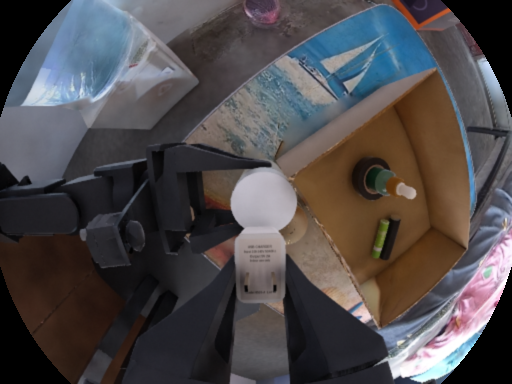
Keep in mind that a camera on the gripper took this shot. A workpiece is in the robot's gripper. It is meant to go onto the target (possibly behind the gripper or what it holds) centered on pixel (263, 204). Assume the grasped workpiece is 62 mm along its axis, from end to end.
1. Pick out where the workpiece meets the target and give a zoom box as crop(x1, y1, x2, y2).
crop(110, 130, 360, 380)
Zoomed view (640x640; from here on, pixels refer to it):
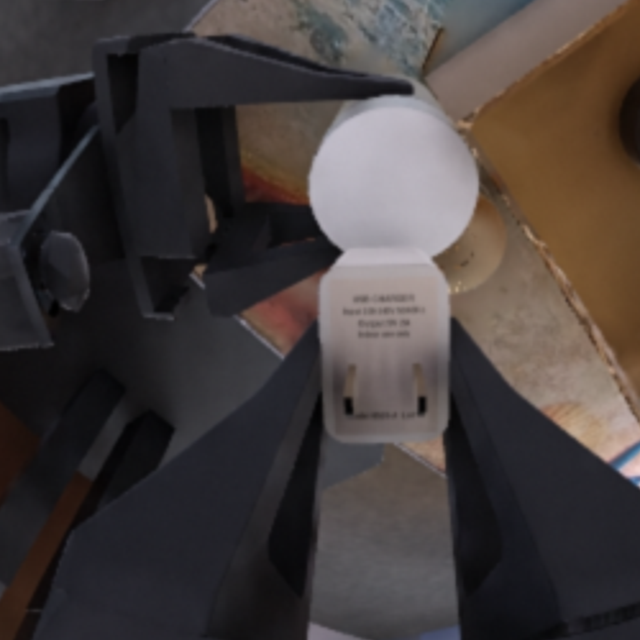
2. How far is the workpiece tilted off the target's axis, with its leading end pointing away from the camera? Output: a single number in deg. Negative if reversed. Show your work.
Leading end at (384, 311)
50 mm back along its center line: (384, 363)
If it were straight, that would be at (384, 438)
The difference has a component of 62.3 px towards the camera
At about 3.32 px/mm, that's 62.3 / 3.32 = 18.8 mm
Its tail end leans asin(18.8 / 50) = 22° that way, so its leading end points away from the camera
Final answer: 22
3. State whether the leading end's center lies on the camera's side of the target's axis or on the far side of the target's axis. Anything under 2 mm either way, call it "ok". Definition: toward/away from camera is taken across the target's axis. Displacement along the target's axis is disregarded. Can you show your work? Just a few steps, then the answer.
Leading end at (384, 311), target at (394, 191)
Gap along the axis ≈ 11.5 mm
Pushed straight on, it lands at (384, 291)
Its miss has a component of 99.4 px away from the camera
Scale that way ≈ 2.93 px/mm
Offset = 99.4 / 2.93 = 33.9 mm
Final answer: Far side
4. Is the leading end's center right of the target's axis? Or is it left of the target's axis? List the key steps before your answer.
Leading end at (384, 311), target at (394, 191)
Gap along the axis ≈ 11.5 mm
Pushed straight on, it lands at (384, 291)
Its miss has a component of 11.4 px left
Scale that way ≈ 3.27 px/mm
Offset = 11.4 / 3.27 = 3.5 mm
Final answer: Left
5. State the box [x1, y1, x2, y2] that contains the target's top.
[309, 107, 478, 266]
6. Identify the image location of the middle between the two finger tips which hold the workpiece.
(385, 335)
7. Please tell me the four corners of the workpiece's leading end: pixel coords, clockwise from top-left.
(339, 247), (426, 245), (428, 370), (343, 372)
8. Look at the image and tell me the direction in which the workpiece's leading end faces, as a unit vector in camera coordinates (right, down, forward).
[0.02, 0.11, 0.99]
